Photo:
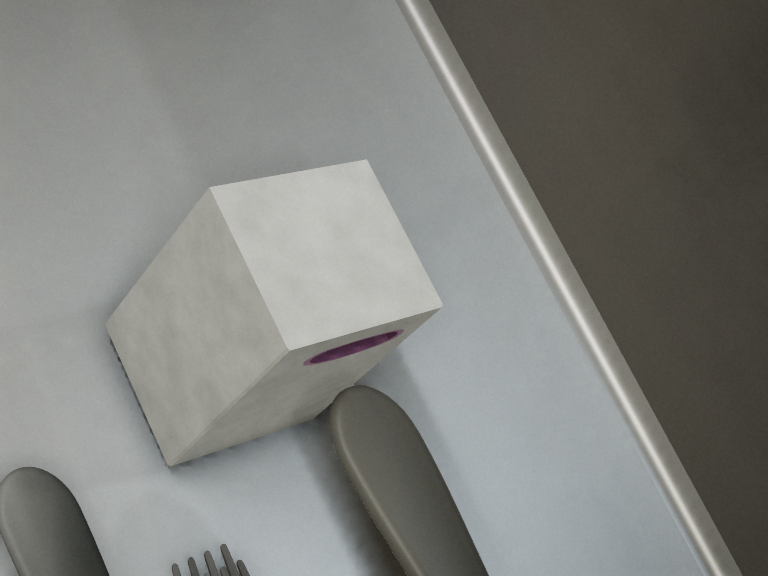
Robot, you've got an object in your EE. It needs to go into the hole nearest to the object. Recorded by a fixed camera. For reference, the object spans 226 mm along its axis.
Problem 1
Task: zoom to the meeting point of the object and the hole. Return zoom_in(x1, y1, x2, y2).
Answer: zoom_in(190, 246, 520, 576)
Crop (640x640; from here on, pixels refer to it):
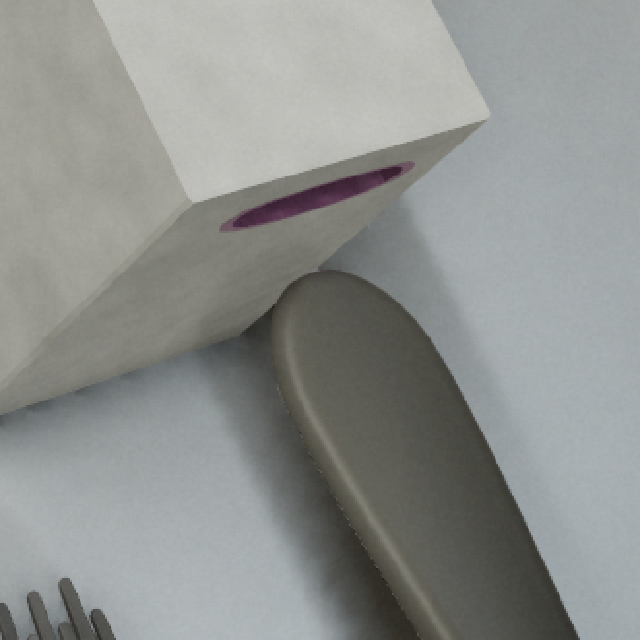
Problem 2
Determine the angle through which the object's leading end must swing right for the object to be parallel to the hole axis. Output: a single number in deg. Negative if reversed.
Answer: 1.0
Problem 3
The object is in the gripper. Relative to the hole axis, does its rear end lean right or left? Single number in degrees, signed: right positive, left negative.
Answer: 1.0
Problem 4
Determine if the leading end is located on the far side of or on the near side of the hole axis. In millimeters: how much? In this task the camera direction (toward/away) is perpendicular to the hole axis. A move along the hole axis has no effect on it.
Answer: Near side, 0.6 mm
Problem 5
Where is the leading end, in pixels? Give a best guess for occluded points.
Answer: (306, 274)
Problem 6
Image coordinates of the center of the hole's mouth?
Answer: (317, 197)
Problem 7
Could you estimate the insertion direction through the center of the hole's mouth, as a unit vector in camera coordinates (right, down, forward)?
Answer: [-0.44, -0.86, 0.25]
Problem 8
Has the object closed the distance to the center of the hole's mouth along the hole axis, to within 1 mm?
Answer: No
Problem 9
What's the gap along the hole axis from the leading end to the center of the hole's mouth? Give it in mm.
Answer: 6.6 mm
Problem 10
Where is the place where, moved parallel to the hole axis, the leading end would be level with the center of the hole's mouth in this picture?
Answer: (277, 216)
